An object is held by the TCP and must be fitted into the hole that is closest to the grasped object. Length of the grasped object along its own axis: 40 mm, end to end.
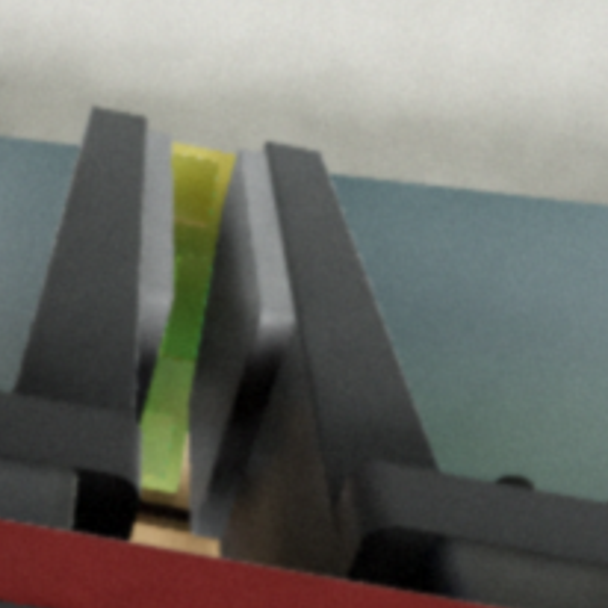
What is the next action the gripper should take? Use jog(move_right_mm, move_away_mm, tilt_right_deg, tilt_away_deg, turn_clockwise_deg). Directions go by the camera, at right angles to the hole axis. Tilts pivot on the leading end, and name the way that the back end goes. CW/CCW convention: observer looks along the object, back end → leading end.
jog(2.8, -2.3, 2, -11, 0)

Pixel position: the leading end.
[139, 487]

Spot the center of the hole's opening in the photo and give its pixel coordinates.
[160, 510]

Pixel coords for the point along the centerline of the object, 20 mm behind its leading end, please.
[170, 313]

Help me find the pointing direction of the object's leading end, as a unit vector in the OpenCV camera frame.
[-0.18, 0.98, -0.11]

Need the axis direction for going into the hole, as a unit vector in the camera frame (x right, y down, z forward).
[-0.20, 0.98, 0.09]

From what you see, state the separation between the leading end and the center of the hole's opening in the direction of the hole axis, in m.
0.0015

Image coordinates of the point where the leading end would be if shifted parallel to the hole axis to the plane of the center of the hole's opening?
[136, 499]
